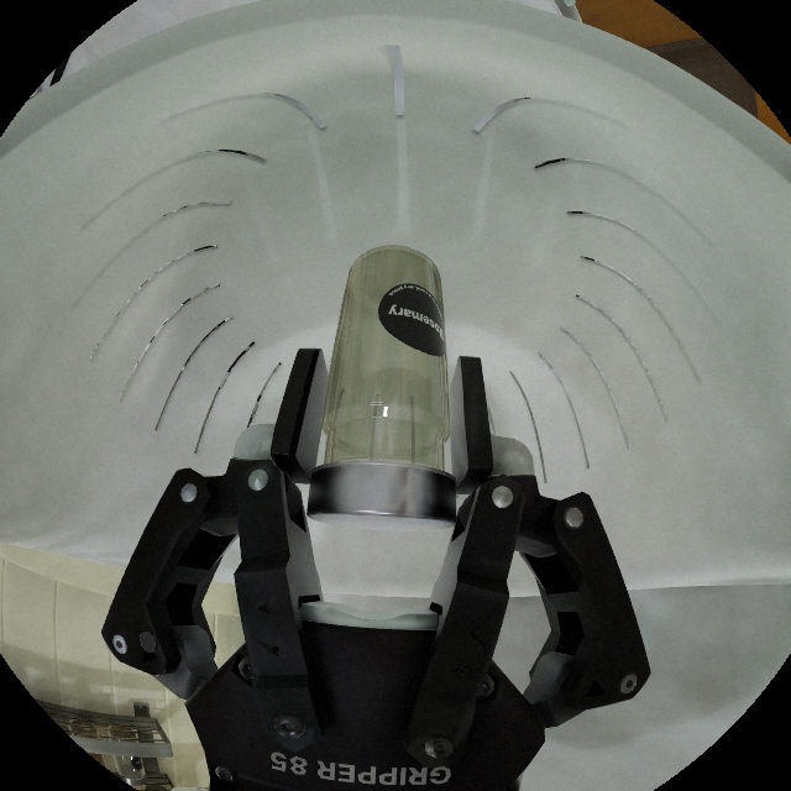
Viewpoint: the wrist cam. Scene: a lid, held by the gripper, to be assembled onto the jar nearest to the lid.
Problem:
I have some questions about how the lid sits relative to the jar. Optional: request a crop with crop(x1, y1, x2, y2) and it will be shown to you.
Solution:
crop(310, 390, 520, 600)
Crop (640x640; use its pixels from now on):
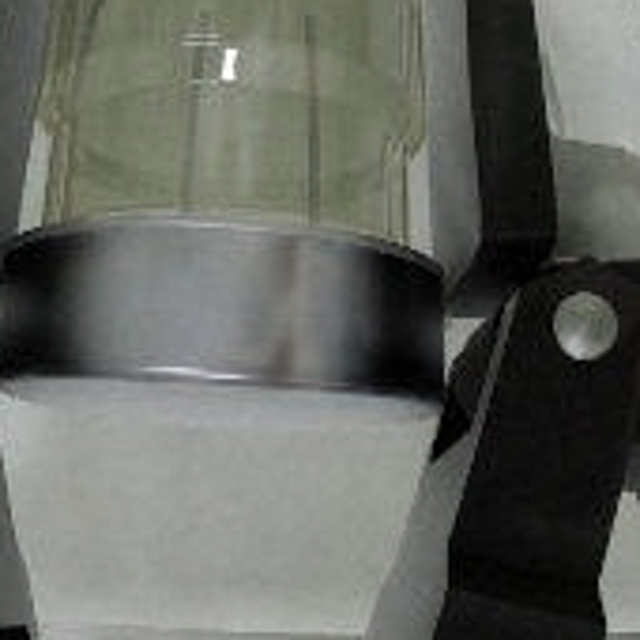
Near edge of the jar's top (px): (226, 202)
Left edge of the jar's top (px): (38, 247)
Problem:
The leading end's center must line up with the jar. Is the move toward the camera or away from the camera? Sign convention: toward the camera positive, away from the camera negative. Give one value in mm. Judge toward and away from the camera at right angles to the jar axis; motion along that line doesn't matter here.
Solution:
-2
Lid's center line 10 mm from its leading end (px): (218, 375)
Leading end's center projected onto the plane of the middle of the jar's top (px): (224, 255)
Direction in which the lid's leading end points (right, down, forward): [0.04, -0.88, 0.48]
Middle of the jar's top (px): (224, 260)
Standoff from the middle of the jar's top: 2 mm
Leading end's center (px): (223, 277)
